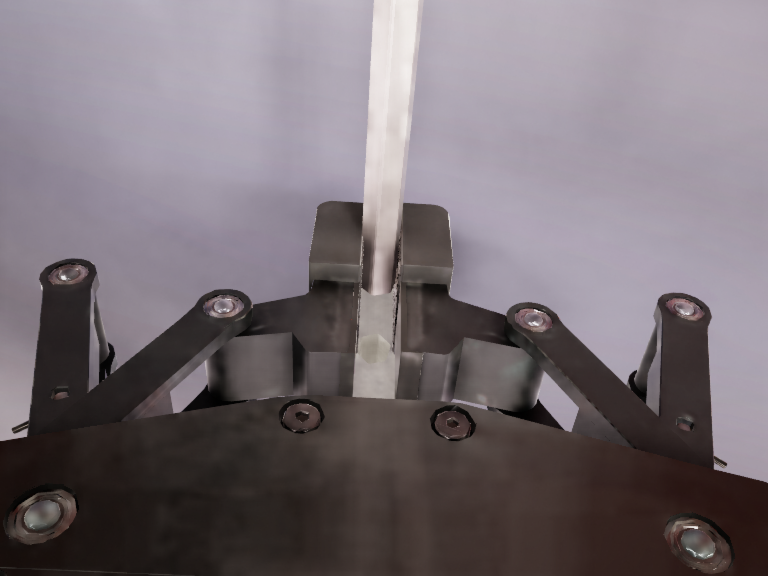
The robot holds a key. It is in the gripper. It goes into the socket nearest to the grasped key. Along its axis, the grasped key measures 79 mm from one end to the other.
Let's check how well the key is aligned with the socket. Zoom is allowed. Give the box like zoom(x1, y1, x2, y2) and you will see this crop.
zoom(130, 60, 520, 450)
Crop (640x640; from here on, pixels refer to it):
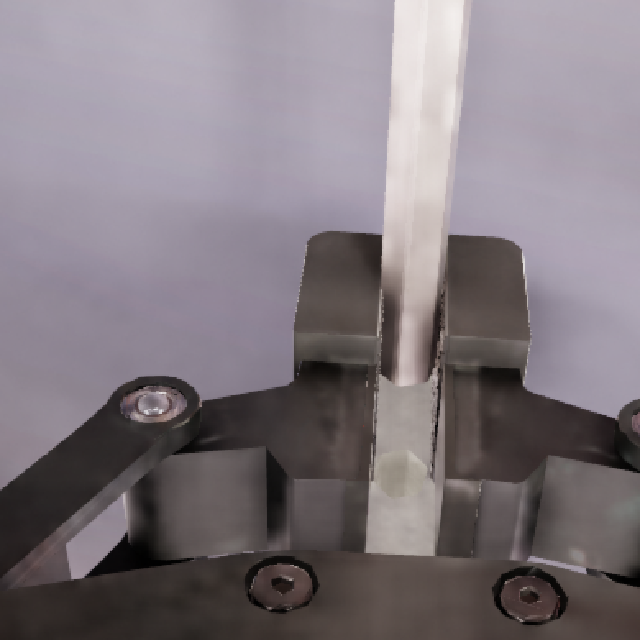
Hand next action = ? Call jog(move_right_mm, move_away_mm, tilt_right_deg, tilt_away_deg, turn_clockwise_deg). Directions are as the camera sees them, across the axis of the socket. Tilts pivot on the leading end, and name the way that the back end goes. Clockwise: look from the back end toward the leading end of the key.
jog(0.3, 3.9, 0, -16, 0)
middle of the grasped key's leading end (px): (405, 368)
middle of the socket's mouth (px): (399, 473)
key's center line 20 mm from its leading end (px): (417, 208)
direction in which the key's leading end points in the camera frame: [-0.06, 0.71, 0.70]
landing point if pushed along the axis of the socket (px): (395, 501)
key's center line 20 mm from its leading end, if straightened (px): (414, 253)
